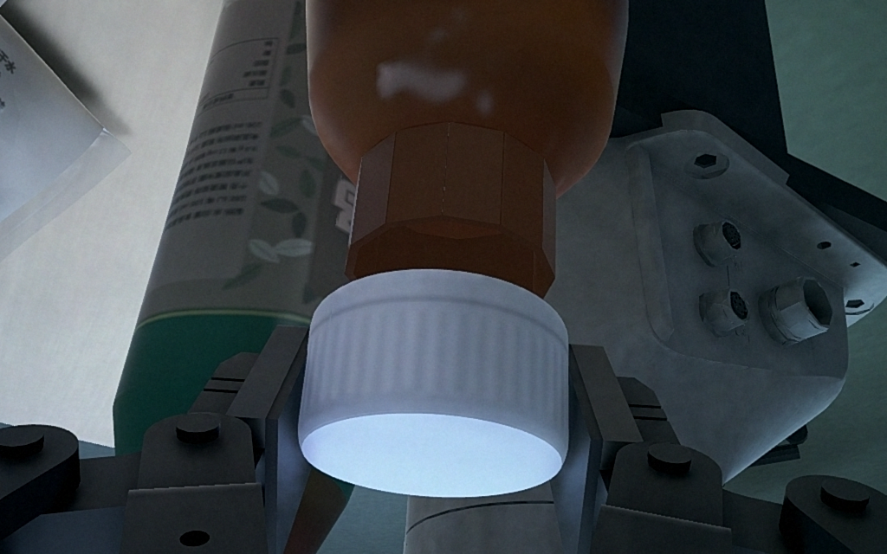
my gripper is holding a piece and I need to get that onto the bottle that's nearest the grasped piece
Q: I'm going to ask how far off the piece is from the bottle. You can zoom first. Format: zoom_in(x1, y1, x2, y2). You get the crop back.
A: zoom_in(230, 170, 590, 530)
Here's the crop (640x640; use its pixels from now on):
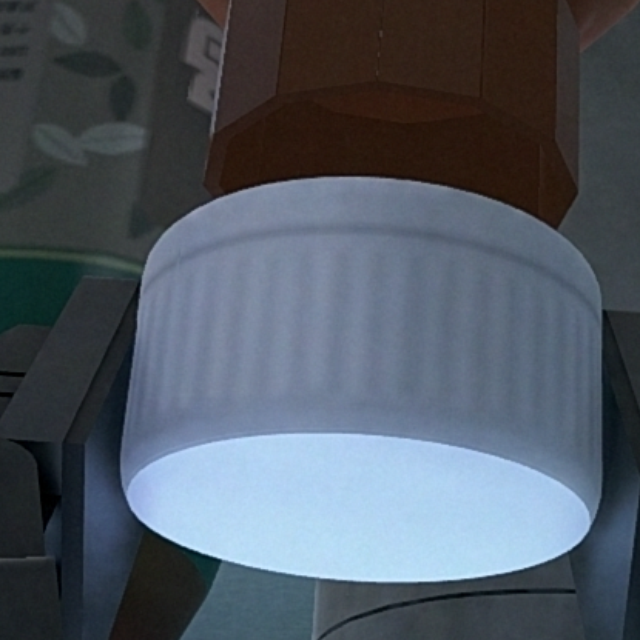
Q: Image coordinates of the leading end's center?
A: x=372, y=281
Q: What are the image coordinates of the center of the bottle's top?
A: x=388, y=188
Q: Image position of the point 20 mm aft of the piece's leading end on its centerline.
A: x=358, y=506
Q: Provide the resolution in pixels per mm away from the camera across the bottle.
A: 5.9
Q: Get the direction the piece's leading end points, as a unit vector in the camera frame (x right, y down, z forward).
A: [0.05, -0.88, 0.48]
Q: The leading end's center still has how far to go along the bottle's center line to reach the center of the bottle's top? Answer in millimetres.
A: 9.4 mm
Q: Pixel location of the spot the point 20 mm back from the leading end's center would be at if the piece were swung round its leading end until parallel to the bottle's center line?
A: x=356, y=502
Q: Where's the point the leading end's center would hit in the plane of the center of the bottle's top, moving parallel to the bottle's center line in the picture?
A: x=379, y=187
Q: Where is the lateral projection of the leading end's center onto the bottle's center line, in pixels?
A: x=382, y=282
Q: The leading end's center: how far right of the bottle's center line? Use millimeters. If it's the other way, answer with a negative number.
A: -0.8
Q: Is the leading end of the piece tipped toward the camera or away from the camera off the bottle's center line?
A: Toward
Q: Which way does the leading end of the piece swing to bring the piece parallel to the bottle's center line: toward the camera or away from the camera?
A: Away
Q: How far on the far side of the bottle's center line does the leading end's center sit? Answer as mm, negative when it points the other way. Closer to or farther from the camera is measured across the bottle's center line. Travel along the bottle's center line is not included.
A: -0.2
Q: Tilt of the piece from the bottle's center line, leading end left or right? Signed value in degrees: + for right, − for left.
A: -1
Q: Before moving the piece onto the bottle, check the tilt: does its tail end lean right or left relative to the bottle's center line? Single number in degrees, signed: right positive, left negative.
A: +1
